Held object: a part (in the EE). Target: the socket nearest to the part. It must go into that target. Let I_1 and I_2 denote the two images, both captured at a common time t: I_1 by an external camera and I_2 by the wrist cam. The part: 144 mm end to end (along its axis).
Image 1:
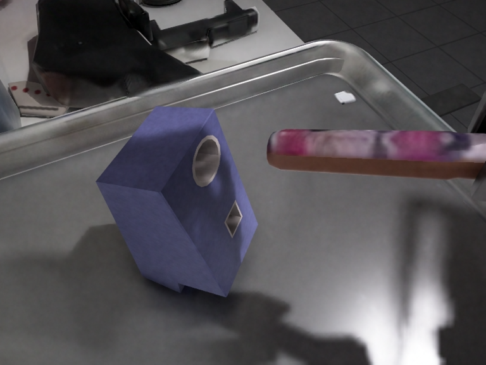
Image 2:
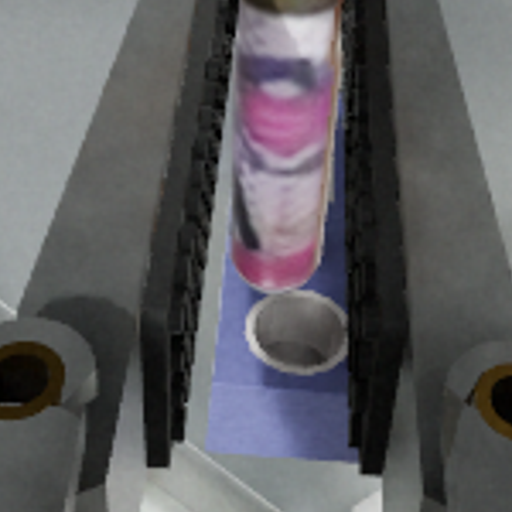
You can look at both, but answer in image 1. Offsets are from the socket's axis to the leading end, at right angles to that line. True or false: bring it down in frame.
True
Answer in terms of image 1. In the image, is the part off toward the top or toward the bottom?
Top
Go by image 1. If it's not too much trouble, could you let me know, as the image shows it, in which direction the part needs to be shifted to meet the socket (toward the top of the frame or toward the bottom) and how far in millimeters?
Toward the bottom of the frame, 7.1 mm
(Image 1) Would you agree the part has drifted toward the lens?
No
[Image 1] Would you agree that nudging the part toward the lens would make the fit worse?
No
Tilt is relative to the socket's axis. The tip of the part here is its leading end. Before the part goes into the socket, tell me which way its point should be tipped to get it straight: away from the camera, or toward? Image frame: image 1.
Away
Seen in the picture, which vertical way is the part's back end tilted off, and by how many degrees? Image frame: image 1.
Up, 3°
